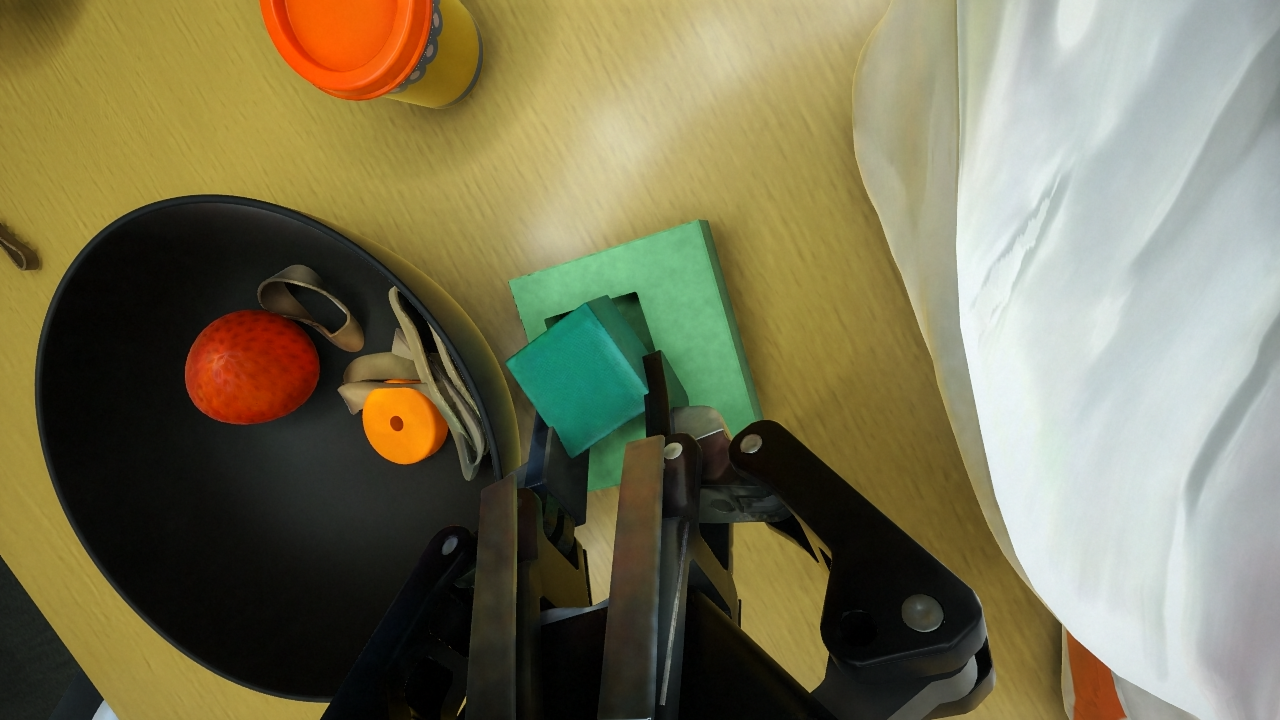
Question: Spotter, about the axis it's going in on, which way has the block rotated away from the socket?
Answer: Counterclockwise

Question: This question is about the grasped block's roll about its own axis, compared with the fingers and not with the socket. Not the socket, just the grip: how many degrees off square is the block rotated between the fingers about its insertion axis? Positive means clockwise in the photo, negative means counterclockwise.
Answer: -12°

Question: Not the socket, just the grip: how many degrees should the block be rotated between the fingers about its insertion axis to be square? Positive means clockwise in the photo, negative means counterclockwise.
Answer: 12°
